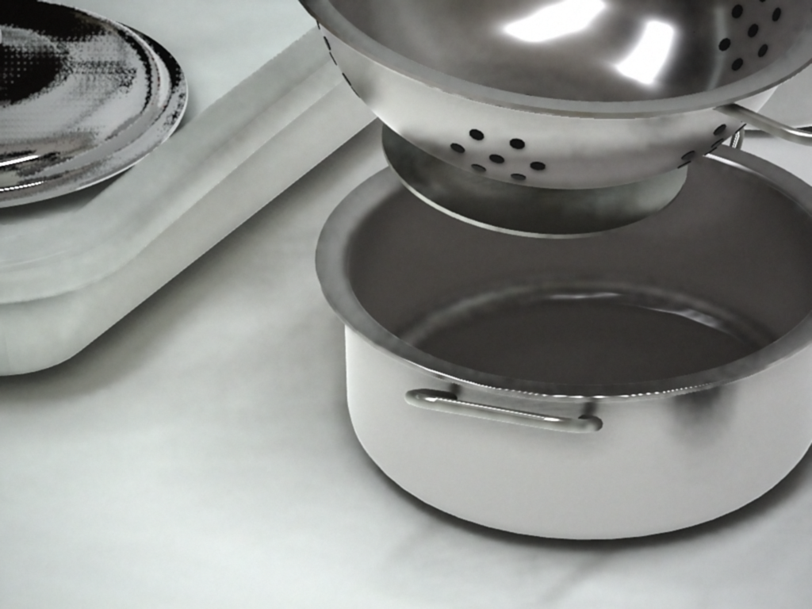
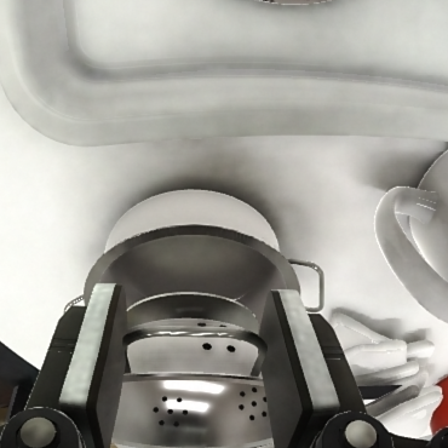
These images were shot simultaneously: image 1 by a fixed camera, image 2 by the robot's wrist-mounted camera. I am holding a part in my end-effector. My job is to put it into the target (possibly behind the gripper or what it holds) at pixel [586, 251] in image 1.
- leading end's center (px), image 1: (534, 151)
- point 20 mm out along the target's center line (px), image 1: (587, 156)
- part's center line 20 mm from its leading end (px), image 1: (547, 58)
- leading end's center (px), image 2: (189, 330)
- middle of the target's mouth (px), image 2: (192, 311)
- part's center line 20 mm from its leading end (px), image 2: (188, 375)
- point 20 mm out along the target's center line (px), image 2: (191, 347)
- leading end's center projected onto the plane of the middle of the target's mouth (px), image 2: (189, 296)
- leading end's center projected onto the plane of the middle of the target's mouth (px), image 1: (533, 239)

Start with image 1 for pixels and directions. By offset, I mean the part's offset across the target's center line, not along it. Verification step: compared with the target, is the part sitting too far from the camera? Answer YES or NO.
YES

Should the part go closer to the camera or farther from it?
Closer

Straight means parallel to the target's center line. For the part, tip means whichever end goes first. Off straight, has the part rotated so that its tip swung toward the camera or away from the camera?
Away from the camera

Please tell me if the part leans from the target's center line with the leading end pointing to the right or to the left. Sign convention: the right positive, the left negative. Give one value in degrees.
-7

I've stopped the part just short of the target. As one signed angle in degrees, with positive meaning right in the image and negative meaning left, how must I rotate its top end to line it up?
-7°
